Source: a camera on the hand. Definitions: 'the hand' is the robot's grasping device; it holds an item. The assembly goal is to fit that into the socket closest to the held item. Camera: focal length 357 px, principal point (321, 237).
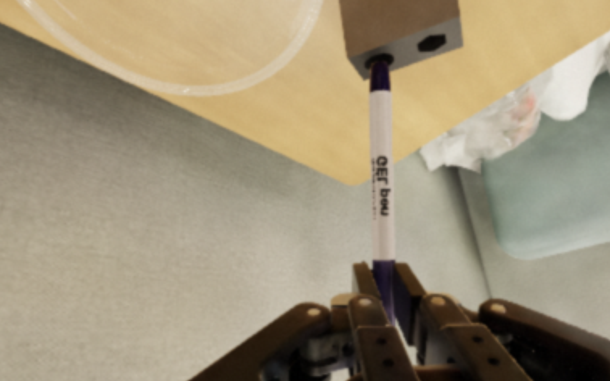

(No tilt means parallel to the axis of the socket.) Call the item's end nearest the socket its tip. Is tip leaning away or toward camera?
toward
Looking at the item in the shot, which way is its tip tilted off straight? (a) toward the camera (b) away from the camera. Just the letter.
a
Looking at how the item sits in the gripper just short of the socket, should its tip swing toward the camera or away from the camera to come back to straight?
Its tip should swing 5° away from the camera.
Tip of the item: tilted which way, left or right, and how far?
7° to the right
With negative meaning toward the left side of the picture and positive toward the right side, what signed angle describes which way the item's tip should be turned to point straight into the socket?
-7°
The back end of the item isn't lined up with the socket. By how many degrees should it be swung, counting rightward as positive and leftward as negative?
+7°
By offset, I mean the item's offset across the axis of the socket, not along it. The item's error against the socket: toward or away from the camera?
Toward
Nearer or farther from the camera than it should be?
nearer
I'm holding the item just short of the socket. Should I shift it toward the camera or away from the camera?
I should shift it away from the camera.
